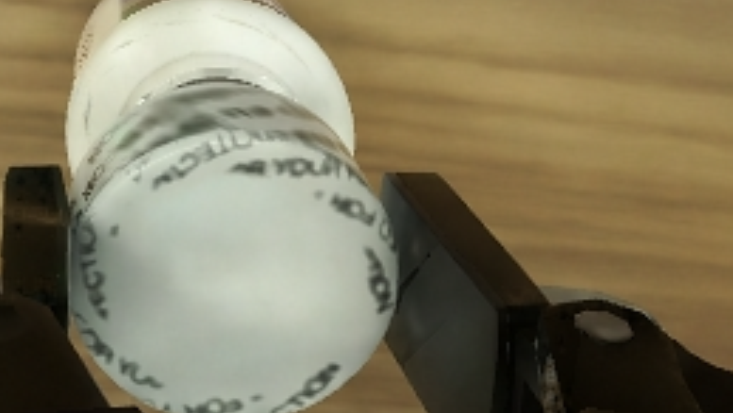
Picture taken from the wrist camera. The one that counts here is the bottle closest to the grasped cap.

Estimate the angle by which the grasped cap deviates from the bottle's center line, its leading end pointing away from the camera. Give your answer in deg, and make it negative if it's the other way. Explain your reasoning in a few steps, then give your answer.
If it were straight, the grasped cap would be seen about 17° from end-on
It's seen about 30° from end-on
Its rear end leans 30 - 17 = 13° further from the camera, so its leading end points nearer to the camera
Answer: -13

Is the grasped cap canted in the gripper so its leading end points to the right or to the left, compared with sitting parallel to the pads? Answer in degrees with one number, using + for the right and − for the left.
0

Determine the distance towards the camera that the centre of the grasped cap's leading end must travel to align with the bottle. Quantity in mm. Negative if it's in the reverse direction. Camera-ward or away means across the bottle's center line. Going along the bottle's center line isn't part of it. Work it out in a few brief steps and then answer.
Leading end at (213, 214), bottle at (219, 173)
Gap along the axis ≈ 16.9 mm
Pushed straight on, it lands at (204, 179)
Its miss has a component of 2.4 px further from the camera
Scale that way ≈ 6.88 px/mm
Offset = 2.4 / 6.88 = 0.3 mm
Answer: +0.3

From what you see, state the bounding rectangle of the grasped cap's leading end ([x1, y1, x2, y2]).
[66, 78, 361, 342]

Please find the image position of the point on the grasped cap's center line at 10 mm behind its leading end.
(226, 255)

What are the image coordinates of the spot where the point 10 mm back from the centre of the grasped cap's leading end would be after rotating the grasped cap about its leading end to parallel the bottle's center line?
(219, 238)
